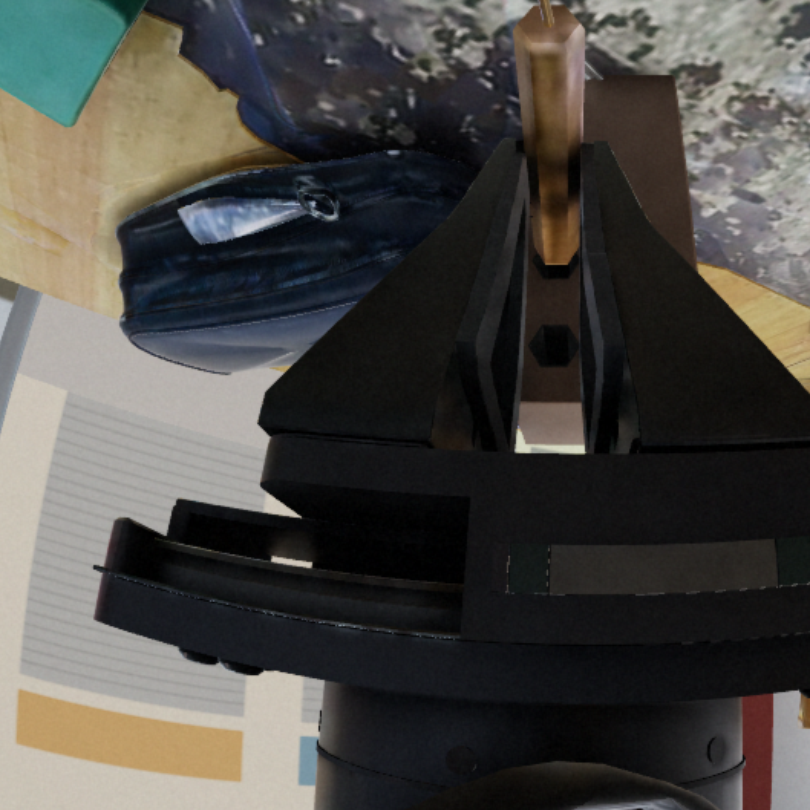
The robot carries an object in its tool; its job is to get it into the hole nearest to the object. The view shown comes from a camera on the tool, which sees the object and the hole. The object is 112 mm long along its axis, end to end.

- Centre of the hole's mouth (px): (556, 260)
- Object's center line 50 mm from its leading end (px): (550, 131)
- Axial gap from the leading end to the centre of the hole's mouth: 9.9 mm
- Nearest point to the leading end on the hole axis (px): (554, 241)
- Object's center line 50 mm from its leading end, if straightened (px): (545, 115)
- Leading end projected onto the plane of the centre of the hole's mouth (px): (558, 268)
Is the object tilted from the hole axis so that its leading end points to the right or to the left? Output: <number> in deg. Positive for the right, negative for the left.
-1
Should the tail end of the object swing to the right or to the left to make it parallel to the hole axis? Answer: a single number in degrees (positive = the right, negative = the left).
-1
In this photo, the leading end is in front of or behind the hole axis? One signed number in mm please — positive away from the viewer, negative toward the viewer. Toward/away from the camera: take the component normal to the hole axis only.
-2.4
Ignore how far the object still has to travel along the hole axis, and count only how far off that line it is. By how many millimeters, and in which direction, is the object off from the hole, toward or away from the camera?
2.4 mm toward the camera
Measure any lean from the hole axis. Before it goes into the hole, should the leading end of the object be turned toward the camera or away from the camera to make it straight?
toward
